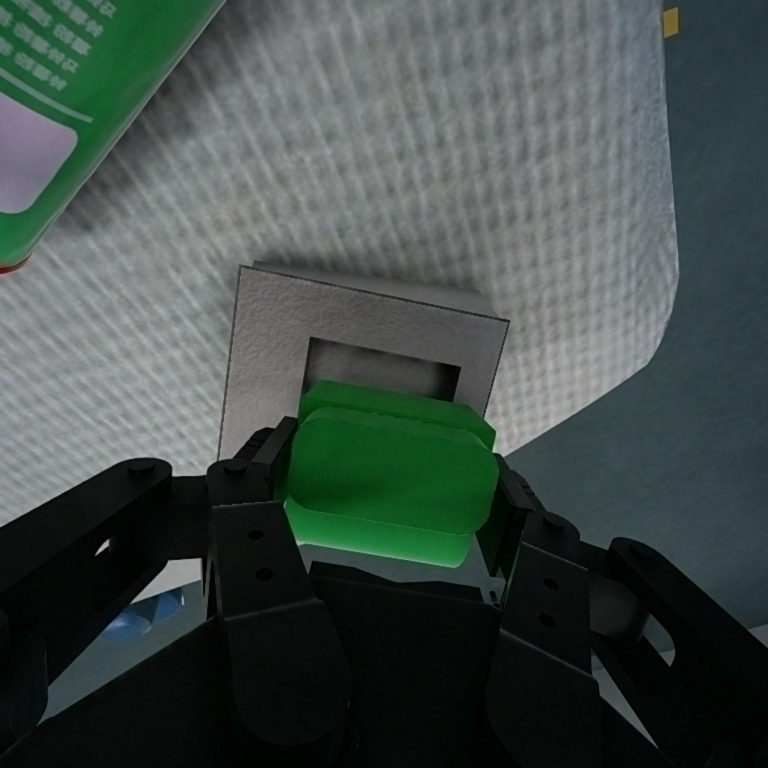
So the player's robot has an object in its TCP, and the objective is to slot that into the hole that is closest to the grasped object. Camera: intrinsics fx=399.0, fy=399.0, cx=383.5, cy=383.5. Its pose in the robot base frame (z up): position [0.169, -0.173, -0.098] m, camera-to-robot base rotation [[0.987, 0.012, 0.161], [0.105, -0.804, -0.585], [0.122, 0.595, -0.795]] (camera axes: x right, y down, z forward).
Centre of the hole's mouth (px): (372, 421)
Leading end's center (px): (382, 461)
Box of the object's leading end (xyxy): [299, 378, 470, 538]
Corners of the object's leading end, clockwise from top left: (320, 378), (470, 405), (441, 538), (299, 514)
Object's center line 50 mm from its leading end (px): (383, 521)
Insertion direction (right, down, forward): [0.00, -0.22, 0.97]
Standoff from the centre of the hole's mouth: 7 mm
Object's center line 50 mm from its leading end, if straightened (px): (381, 532)
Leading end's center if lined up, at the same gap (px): (371, 426)
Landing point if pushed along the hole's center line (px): (383, 454)
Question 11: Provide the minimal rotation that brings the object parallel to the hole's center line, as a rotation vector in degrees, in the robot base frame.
[4, 0, 1]
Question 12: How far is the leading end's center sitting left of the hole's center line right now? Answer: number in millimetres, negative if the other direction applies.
-5
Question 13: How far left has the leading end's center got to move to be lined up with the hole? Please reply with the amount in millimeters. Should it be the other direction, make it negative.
5
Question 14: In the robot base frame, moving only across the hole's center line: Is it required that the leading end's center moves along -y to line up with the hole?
No
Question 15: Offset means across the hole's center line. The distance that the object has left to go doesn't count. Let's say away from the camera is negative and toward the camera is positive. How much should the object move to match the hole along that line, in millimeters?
+15 mm
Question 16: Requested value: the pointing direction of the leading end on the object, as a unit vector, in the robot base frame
[0.15, -0.46, -0.88]
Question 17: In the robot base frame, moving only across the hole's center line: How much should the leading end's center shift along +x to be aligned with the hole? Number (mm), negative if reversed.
-5
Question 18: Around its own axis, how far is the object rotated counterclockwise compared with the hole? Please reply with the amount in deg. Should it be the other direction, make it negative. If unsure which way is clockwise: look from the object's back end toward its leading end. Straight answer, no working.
1.1
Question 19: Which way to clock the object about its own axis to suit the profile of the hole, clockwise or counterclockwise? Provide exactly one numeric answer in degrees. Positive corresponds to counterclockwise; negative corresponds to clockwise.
-1.1
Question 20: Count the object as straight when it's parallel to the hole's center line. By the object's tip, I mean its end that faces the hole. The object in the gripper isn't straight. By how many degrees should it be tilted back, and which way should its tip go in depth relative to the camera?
4.2°, tip toward the camera
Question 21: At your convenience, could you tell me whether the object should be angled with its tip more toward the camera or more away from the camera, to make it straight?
Toward
